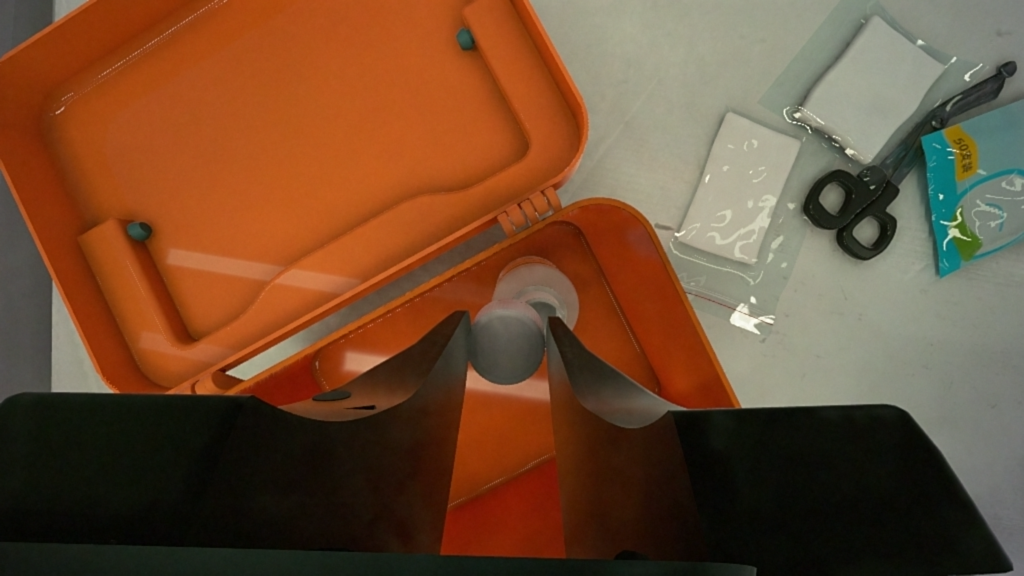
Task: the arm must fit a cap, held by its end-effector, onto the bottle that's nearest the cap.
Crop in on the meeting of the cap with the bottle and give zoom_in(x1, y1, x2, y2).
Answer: zoom_in(390, 240, 590, 440)
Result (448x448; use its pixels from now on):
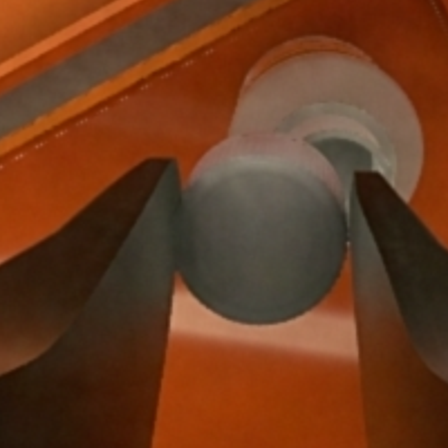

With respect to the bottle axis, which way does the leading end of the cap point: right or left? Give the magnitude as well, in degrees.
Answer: 1° right

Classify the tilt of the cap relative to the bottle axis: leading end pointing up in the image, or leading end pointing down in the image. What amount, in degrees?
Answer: 0°
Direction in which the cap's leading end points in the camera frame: [0.03, -0.13, 0.99]
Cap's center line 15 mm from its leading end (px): (260, 233)
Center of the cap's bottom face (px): (263, 210)
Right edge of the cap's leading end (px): (345, 211)
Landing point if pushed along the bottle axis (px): (265, 186)

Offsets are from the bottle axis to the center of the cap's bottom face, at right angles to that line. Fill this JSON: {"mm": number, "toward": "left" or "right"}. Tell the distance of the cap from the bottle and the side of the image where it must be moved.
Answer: {"mm": 13.4, "toward": "right"}
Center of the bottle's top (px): (334, 187)
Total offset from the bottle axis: 13.4 mm
